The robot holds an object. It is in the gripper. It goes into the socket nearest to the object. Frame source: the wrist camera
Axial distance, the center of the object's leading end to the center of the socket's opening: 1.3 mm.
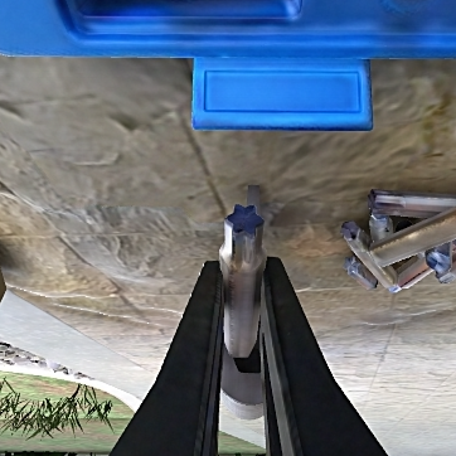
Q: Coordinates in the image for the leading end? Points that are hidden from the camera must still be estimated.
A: (239, 340)

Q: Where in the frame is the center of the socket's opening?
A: (250, 348)

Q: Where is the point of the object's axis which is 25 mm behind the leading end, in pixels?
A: (241, 311)

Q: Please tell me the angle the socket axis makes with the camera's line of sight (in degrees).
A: 10.8

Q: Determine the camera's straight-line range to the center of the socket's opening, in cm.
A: 14.7 cm

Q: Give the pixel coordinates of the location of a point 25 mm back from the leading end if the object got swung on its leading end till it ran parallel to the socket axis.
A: (239, 318)

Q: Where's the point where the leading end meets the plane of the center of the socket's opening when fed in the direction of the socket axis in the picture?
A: (239, 341)

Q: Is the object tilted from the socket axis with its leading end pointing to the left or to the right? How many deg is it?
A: 1.0° left

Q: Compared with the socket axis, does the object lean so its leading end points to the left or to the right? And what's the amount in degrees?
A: 1.0° left

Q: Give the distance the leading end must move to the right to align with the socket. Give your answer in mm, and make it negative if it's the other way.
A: +3.4

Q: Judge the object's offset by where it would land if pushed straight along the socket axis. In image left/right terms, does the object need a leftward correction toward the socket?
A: No

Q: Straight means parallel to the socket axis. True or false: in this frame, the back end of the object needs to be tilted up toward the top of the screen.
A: False

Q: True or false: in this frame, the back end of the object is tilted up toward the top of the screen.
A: True

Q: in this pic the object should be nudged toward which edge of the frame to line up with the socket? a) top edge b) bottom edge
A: b

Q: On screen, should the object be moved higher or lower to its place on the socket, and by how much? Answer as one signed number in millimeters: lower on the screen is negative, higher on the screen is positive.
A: -2.1 mm
